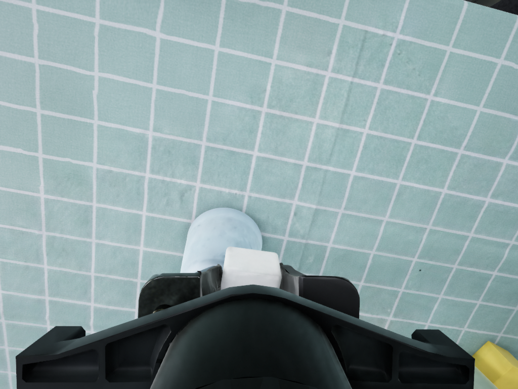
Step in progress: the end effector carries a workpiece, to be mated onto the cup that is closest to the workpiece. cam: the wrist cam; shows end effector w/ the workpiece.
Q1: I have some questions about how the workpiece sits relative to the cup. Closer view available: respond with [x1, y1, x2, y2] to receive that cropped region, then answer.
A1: [80, 120, 310, 350]
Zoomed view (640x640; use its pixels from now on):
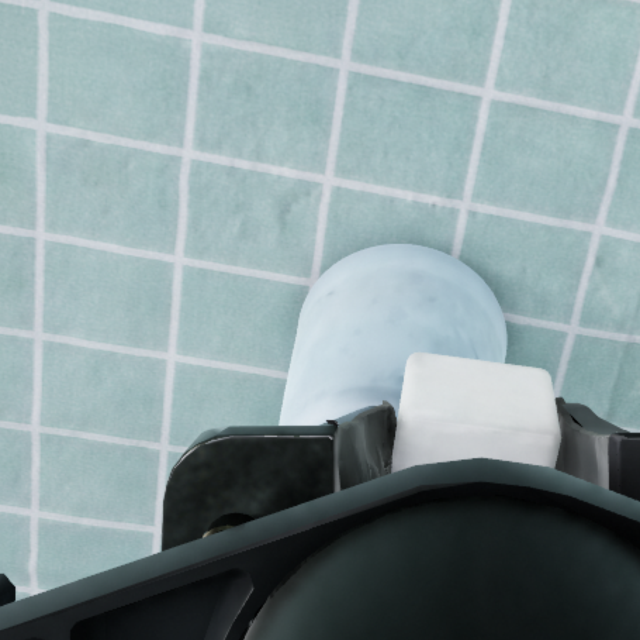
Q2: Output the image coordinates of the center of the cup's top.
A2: [376, 490]
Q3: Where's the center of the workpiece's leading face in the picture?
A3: [469, 418]
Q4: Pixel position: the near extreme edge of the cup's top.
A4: [384, 402]
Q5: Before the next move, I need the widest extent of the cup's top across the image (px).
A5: 202
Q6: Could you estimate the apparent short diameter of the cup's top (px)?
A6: 167
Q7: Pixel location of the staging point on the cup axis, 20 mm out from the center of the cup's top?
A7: [367, 544]
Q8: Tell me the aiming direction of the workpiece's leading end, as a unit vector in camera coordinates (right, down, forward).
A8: [-0.03, -0.33, 0.94]
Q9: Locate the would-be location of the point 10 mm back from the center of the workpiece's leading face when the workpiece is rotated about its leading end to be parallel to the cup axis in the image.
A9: [469, 444]
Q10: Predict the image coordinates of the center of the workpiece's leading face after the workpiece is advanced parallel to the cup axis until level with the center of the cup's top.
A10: [469, 385]
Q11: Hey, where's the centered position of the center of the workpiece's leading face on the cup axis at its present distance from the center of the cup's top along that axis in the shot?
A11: [369, 529]
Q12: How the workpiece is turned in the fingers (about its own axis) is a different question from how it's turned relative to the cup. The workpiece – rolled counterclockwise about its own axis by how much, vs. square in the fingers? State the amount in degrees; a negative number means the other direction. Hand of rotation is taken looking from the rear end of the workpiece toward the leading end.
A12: -8
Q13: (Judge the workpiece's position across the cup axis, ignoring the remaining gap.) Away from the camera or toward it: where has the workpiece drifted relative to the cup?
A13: Toward it
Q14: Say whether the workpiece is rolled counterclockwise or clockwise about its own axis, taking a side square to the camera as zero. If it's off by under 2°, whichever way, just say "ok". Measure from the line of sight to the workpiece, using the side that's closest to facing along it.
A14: clockwise
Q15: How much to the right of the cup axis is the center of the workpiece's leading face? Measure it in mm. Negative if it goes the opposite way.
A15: 21
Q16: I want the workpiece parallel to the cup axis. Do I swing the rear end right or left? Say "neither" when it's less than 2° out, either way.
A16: neither
